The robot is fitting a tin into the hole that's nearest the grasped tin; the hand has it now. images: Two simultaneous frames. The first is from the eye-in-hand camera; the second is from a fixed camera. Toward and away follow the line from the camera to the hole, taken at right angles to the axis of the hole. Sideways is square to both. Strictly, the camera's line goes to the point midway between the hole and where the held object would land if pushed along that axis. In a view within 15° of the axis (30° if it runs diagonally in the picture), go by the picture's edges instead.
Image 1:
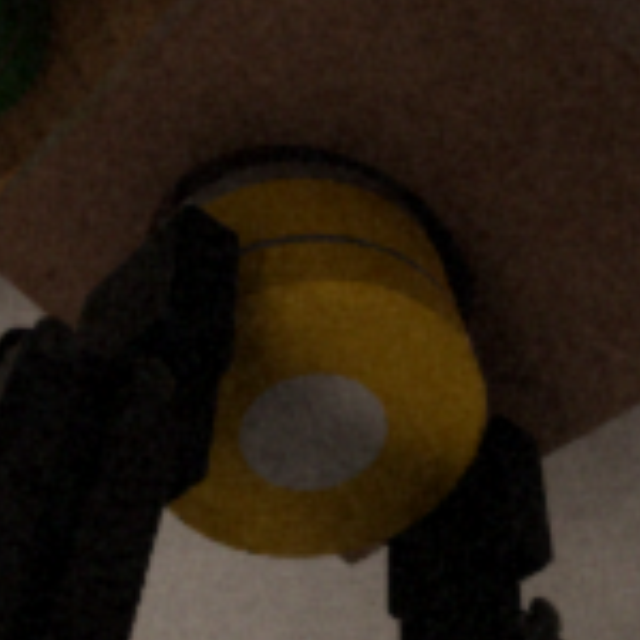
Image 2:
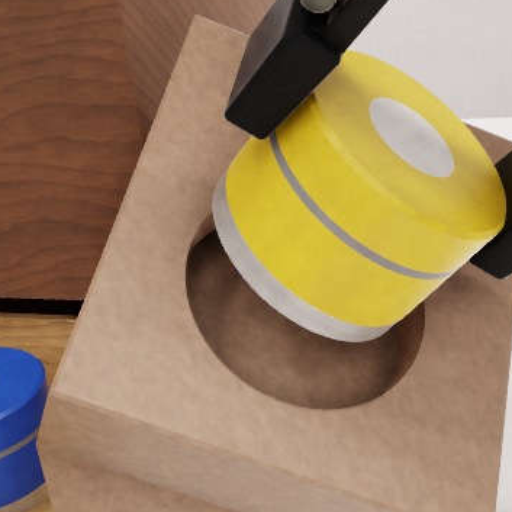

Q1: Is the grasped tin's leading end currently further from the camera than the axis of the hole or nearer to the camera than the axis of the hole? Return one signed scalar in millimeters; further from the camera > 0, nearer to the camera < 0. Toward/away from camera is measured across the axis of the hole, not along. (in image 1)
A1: -4
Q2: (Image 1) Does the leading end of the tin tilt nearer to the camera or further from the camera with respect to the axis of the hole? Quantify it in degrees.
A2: 11.1° further
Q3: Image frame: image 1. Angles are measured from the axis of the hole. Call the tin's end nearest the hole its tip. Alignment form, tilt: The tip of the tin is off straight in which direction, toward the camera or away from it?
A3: The tip is off straight by 11.1° away from the camera.
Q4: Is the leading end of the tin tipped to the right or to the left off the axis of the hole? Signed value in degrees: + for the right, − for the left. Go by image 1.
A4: -18.4
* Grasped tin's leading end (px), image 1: (287, 296)
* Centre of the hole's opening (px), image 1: (305, 292)
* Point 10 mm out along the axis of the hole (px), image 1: (284, 340)
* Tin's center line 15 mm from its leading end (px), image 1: (301, 368)
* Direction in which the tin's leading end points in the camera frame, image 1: [-0.10, -0.56, 0.82]
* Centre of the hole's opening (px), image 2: (308, 290)
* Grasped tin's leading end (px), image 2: (308, 249)
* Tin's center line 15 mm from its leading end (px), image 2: (362, 190)
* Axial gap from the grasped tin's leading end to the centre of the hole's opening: 7 mm
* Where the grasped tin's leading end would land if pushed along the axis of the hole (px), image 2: (294, 269)
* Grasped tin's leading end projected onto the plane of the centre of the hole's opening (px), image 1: (301, 263)
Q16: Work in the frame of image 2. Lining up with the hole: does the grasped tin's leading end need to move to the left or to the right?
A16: Right
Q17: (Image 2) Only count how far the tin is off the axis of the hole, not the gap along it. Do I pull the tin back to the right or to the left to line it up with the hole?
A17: right
